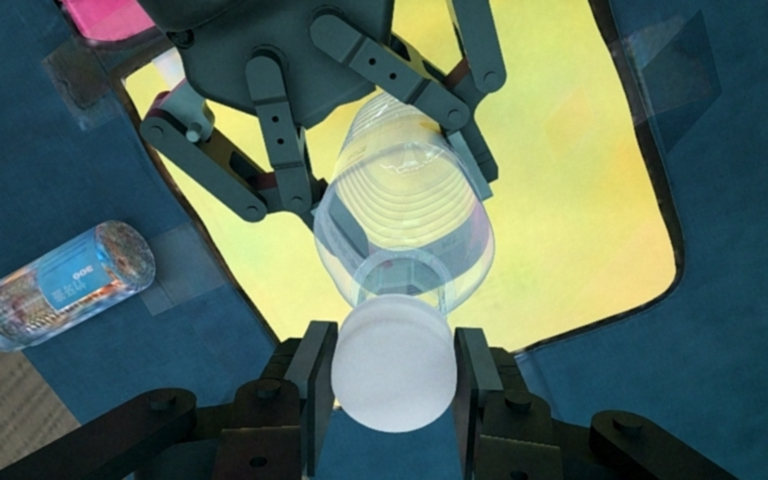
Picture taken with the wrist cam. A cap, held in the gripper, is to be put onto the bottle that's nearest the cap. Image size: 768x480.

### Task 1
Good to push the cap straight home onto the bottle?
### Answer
No. Tilt the cap's rear end 4° to the far side, pivoting on its leading end. Move the cap 1.6 mm right and 4.2 mm to the near side. Then slide it straight on.
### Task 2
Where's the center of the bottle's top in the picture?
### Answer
[402, 320]
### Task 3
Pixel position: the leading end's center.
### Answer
[395, 346]
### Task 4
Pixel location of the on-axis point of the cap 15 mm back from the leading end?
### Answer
[393, 376]
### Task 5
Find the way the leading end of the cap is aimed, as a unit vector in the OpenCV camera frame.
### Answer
[0.04, -0.33, 0.94]
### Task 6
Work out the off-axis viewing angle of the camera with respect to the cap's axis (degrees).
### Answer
29°
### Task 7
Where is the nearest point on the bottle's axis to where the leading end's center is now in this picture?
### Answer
[401, 334]
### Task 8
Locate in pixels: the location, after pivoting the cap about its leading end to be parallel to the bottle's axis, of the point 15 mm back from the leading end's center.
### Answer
[393, 380]
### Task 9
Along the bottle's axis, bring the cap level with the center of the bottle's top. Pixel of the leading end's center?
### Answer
[396, 333]
